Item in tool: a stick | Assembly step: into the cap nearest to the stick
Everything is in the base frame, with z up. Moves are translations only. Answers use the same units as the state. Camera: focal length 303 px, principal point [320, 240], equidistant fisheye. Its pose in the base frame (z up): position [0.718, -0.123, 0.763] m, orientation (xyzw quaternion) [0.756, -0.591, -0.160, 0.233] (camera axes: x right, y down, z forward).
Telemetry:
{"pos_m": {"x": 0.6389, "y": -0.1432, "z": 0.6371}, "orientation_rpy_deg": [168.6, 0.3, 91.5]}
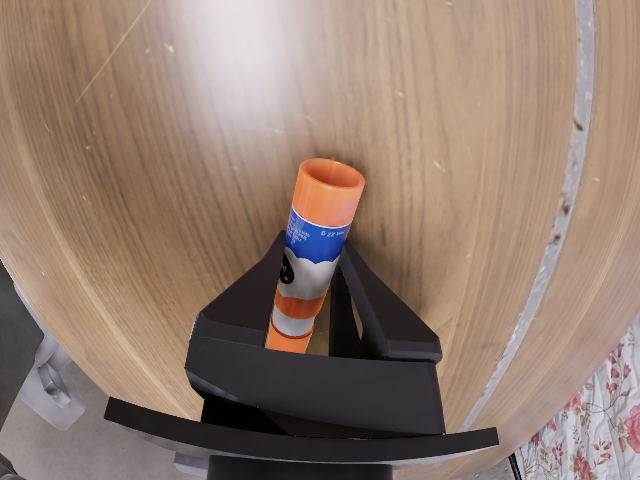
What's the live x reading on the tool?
0.6389 m
